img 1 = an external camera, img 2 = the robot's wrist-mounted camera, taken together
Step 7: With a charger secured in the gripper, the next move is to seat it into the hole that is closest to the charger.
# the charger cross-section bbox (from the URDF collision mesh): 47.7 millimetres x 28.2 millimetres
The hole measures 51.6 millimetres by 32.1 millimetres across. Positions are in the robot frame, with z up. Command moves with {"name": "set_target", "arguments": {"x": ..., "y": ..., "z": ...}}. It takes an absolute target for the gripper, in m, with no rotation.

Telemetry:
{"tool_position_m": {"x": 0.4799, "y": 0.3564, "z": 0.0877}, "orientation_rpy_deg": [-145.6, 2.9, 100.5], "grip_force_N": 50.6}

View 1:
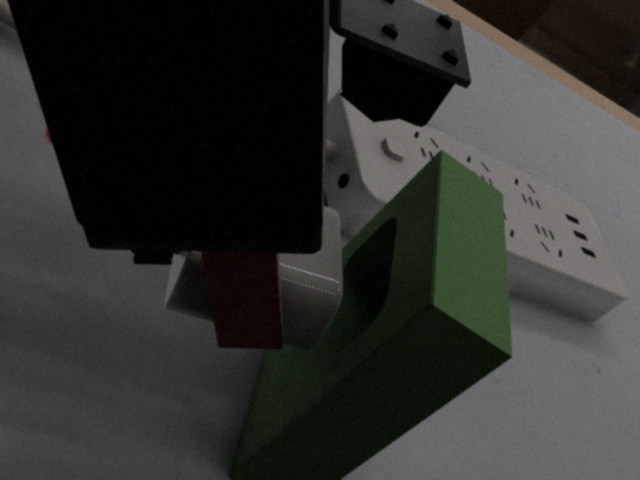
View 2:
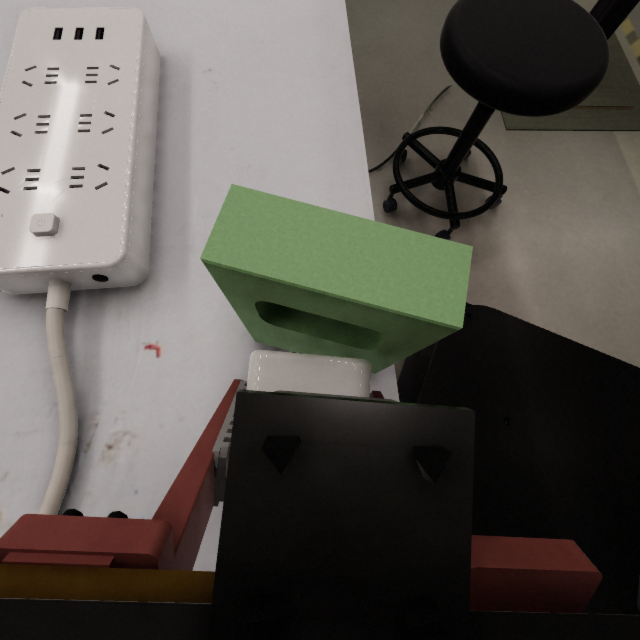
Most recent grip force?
50.6 N
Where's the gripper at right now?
{"x": 0.4799, "y": 0.3564, "z": 0.0877}
